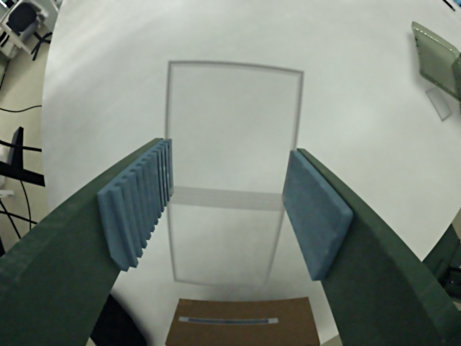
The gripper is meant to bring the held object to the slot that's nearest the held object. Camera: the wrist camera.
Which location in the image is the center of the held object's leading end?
(219, 287)

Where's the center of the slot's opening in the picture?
(227, 321)

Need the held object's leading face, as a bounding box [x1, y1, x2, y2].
[175, 280, 265, 290]

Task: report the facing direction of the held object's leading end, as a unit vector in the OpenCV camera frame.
[-0.07, 0.95, 0.30]

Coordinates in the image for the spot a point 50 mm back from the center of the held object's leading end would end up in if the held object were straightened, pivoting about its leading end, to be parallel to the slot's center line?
(209, 206)

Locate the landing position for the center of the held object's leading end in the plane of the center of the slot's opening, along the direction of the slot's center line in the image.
(224, 318)

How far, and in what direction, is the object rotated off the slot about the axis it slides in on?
2 degrees counterclockwise

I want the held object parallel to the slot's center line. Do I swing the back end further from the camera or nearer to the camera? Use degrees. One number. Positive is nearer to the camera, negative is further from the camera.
-1

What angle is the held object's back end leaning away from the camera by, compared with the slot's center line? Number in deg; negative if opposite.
-1

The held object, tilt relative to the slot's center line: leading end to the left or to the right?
Left

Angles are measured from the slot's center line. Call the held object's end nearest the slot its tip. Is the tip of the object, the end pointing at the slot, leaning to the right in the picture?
No

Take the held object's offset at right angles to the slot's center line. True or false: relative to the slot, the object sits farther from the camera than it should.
True

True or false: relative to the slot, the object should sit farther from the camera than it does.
False
